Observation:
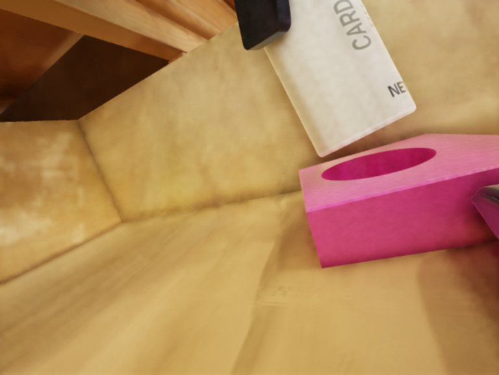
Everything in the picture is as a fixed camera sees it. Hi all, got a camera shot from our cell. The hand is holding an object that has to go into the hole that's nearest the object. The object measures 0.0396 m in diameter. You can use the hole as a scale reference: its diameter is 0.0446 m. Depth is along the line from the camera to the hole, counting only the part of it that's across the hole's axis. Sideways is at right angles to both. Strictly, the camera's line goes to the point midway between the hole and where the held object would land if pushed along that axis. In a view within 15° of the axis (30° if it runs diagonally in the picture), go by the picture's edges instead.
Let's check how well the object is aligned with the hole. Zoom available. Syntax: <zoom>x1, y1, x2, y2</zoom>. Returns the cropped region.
<zoom>210, 0, 490, 280</zoom>
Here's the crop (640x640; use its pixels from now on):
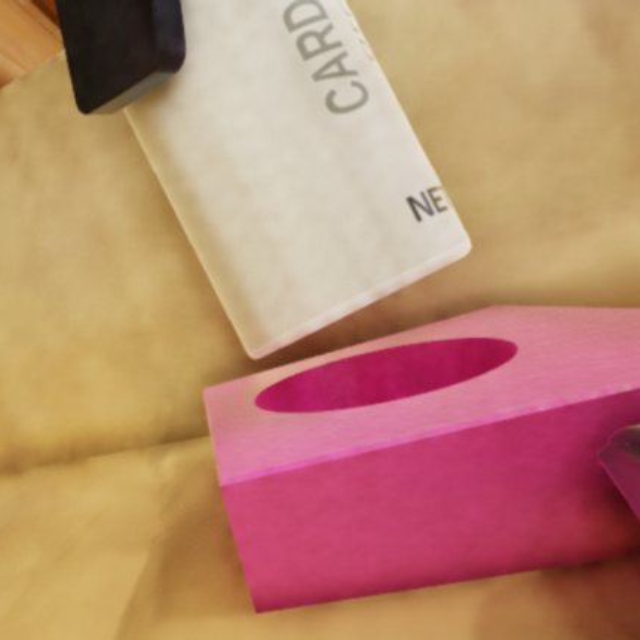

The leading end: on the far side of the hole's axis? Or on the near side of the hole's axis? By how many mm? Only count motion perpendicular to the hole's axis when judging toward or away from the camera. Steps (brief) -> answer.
Leading end at (351, 312), hole at (370, 373)
Gap along the axis ≈ 13.0 mm
Pushed straight in, it lands at (366, 378)
Its miss has a component of 3.7 px to the near side
Scale that way ≈ 1.16 px/mm
Offset = 3.7 / 1.16 = 3.2 mm
So: near side, 3.2 mm

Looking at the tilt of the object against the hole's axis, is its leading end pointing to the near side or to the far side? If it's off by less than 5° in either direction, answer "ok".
near side

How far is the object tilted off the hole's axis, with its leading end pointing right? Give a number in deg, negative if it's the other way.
13
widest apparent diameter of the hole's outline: 268 px
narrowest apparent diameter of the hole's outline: 53 px
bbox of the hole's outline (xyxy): [254, 337, 518, 412]
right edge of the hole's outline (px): (513, 342)
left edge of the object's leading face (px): (253, 361)
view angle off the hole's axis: 77°
